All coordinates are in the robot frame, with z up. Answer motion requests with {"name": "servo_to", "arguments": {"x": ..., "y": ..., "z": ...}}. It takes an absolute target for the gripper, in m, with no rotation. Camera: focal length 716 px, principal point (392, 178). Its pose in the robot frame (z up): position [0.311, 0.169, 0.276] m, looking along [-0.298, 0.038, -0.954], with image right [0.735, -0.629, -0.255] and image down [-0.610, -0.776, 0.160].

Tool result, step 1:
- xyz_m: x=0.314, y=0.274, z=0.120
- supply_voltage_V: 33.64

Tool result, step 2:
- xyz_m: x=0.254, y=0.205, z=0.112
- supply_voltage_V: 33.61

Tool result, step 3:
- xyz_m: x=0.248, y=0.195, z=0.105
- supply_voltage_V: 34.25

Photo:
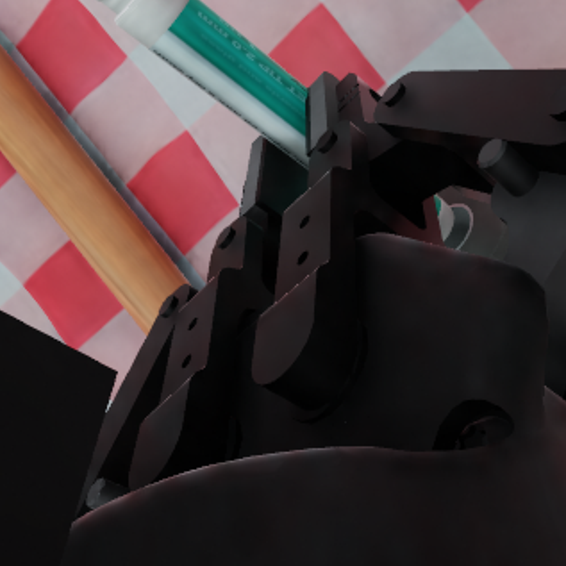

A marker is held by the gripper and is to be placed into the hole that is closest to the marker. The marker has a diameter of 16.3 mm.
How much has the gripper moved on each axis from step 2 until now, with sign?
x=-0.006, y=-0.010, z=-0.007

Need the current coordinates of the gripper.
x=0.248, y=0.195, z=0.105

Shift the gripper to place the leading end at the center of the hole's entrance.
{"name": "servo_to", "arguments": {"x": 0.250, "y": 0.193, "z": 0.105}}
